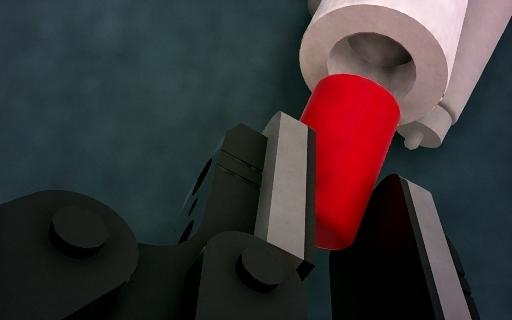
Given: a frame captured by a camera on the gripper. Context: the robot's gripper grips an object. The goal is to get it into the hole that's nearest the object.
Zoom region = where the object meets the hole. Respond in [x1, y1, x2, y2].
[202, 0, 512, 310]
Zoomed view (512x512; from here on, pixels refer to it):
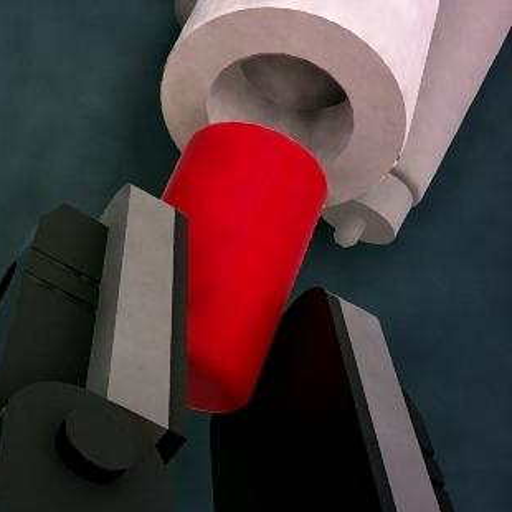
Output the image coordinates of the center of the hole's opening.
[278, 116]
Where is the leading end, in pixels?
[258, 163]
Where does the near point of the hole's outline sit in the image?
[301, 57]
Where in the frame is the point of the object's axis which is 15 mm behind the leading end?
[214, 269]
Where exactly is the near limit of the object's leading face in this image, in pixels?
[273, 123]
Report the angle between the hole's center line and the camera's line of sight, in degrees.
39
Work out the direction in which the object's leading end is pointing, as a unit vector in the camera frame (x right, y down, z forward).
[0.40, -0.83, 0.39]
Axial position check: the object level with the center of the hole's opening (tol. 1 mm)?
No
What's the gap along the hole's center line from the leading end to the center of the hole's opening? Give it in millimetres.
9.6 mm
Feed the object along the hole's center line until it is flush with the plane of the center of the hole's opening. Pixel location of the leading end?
[277, 115]
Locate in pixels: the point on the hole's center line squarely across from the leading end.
[260, 164]
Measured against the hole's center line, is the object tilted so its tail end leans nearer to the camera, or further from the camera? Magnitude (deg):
17° further
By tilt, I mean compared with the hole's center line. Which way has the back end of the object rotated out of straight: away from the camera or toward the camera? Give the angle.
Away from the camera, 17°
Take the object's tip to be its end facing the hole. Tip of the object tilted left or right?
Right
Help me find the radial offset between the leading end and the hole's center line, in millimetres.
0.2
